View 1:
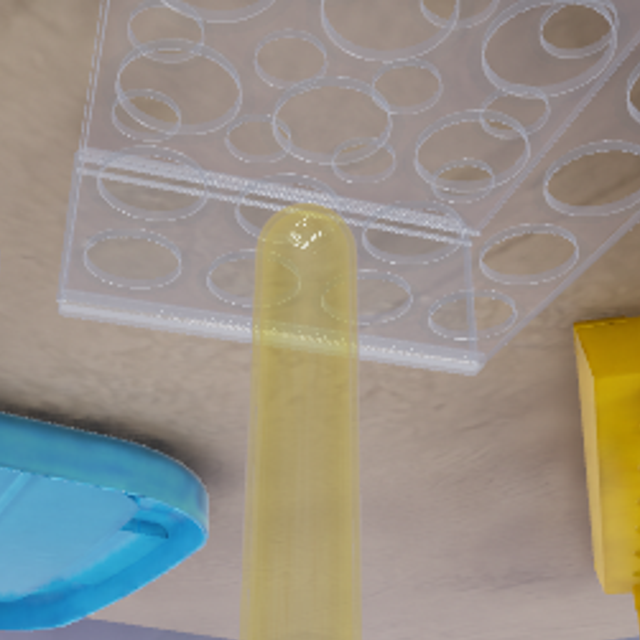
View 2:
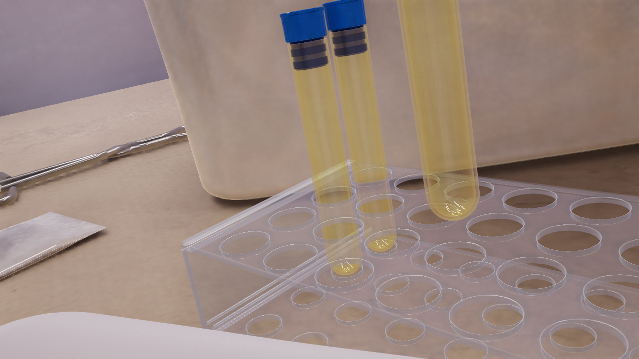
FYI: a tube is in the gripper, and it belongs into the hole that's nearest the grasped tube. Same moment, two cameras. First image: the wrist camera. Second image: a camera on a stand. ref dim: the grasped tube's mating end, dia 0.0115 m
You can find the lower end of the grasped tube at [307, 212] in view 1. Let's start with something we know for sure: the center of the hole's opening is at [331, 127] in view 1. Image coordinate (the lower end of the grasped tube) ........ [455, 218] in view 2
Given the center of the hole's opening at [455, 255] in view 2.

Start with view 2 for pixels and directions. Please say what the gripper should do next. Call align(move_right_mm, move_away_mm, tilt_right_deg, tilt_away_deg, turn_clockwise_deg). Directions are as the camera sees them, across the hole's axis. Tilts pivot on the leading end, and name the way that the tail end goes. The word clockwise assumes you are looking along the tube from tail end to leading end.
align(-1.1, 3.4, 1, 0, 0)
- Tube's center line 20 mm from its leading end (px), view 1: [304, 366]
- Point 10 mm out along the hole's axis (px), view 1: [332, 197]
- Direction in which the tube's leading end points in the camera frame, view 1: [0.01, -0.91, 0.42]
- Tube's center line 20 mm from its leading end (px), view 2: [444, 132]
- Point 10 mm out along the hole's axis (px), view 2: [450, 215]
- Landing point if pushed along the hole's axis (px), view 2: [460, 261]
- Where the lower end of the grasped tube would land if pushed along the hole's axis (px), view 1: [307, 138]
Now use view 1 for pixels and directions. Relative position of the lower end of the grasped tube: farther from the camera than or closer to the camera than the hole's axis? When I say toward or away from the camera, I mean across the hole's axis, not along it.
Farther
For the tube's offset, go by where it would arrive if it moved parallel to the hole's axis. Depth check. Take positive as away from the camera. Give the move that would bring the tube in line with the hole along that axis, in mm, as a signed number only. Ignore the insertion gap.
-2.0
